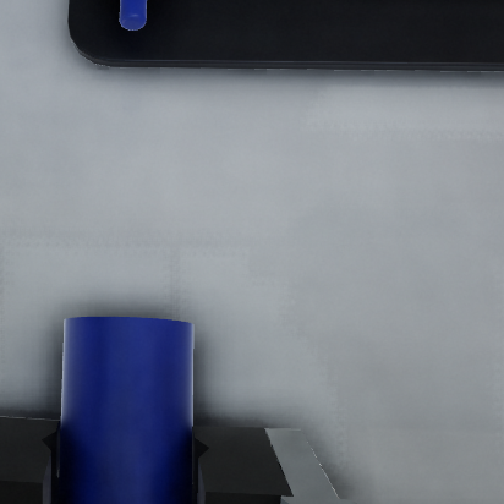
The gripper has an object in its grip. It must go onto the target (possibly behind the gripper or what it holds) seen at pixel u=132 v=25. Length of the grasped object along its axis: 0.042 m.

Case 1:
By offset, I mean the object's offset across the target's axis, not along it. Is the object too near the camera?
No
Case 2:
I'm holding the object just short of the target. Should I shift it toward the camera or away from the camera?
I should shift it toward the camera.
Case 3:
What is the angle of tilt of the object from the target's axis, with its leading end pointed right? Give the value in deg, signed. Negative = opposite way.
-0.1
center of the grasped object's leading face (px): [128, 322]
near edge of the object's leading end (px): [128, 316]
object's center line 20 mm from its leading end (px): [125, 475]
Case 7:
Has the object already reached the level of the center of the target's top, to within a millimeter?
no
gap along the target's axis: 46 mm
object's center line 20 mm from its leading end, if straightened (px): [125, 475]
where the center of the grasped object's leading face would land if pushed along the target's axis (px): [134, 50]
